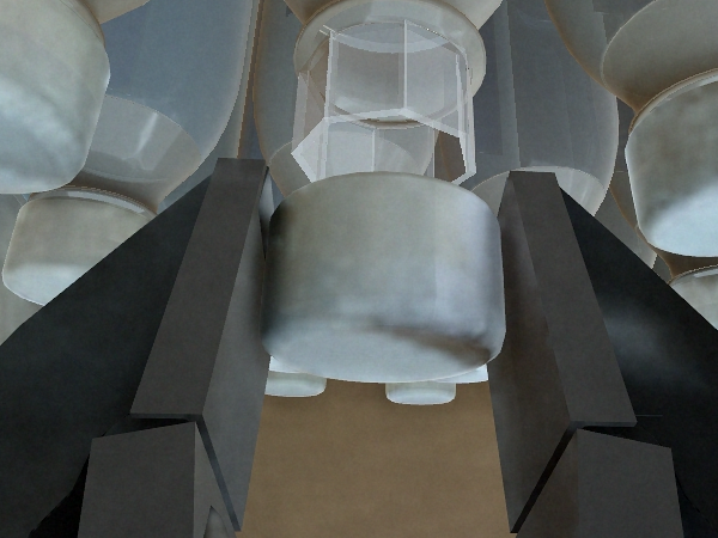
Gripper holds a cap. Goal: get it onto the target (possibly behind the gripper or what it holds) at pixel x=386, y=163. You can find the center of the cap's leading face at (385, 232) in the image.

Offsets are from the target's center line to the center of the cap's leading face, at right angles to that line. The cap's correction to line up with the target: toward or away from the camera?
Toward
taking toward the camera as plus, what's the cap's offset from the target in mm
-3 mm
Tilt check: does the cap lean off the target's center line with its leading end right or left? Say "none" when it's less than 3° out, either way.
none
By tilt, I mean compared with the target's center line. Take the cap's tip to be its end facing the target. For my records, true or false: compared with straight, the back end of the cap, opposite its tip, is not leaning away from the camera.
True
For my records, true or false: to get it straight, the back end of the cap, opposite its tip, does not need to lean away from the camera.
False
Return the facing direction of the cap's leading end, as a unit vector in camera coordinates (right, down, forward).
[0.01, -0.90, 0.44]
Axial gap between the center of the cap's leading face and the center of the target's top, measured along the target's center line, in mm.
10 mm
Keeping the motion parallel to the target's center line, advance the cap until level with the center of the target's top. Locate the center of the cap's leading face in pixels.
(386, 173)
